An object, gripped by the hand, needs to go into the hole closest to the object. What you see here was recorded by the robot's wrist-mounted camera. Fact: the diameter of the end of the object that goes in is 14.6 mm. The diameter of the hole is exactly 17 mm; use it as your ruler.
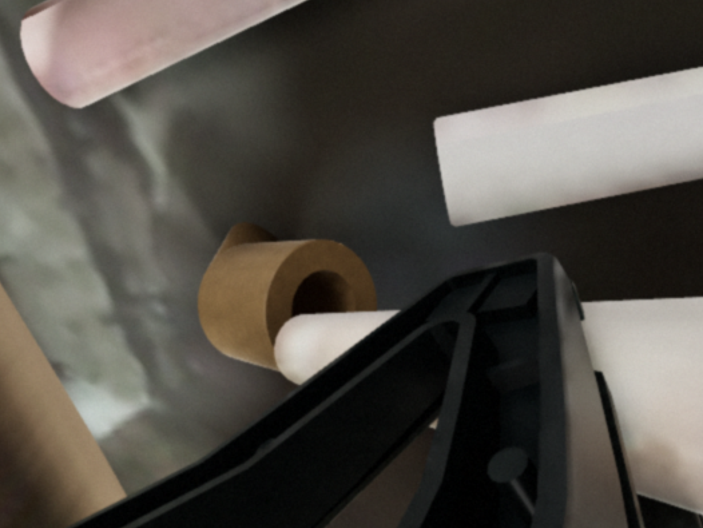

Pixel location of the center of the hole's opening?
(324, 309)
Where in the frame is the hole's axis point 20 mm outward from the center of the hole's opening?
(390, 317)
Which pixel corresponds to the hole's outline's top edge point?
(330, 270)
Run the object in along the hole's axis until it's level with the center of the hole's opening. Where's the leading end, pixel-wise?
(275, 343)
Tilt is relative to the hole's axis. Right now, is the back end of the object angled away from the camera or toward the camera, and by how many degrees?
Toward the camera, 7 degrees
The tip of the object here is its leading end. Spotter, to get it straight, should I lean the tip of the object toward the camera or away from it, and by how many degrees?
Toward the camera, 7°
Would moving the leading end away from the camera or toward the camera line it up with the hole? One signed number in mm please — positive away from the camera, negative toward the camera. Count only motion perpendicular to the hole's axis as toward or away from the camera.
11
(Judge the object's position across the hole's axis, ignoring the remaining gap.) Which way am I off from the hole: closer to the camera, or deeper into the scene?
Closer to the camera.
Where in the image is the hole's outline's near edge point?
(291, 303)
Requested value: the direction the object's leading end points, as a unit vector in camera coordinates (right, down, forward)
[-0.41, 0.08, 0.91]
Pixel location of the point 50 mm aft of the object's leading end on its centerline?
(515, 377)
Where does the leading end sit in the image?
(303, 349)
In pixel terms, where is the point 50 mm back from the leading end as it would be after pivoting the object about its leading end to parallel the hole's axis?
(549, 402)
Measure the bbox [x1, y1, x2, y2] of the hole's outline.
[291, 270, 355, 349]
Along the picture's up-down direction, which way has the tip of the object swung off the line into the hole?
Downward
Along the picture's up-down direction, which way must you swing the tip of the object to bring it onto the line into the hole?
Upward
